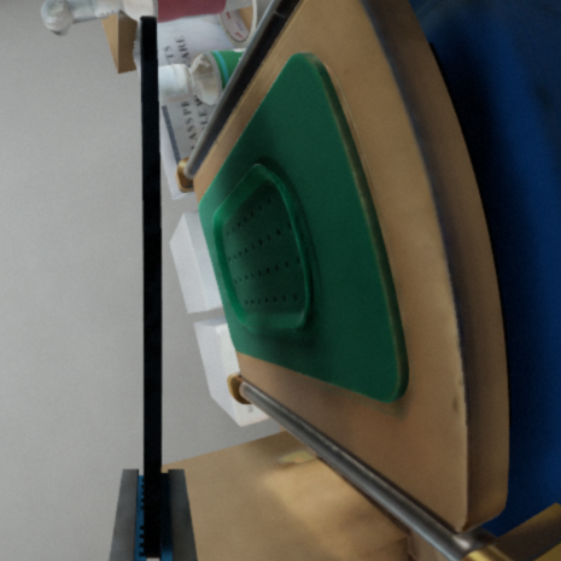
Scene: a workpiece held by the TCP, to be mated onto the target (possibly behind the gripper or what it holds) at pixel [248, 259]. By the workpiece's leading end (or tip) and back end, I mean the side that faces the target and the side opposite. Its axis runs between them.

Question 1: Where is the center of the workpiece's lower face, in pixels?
[159, 283]

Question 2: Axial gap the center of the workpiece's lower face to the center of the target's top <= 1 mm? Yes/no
No

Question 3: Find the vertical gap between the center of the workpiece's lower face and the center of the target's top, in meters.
0.0361

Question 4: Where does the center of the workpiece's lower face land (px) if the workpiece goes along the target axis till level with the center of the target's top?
[260, 259]

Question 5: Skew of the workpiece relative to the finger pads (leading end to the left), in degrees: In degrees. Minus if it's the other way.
-90

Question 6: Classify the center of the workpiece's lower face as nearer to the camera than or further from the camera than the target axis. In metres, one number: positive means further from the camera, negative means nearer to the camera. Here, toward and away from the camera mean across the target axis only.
-0.0154

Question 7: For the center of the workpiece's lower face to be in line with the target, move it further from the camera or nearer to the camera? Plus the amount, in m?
0.0154 m further

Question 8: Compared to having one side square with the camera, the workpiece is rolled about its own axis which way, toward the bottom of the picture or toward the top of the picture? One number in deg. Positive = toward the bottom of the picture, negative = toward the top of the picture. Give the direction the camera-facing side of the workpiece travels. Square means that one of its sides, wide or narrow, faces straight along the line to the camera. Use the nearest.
-3

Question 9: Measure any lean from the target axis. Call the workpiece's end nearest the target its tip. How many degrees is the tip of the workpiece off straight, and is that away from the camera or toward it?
3°, toward the camera

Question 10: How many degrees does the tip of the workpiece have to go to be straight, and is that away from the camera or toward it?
3°, away from the camera
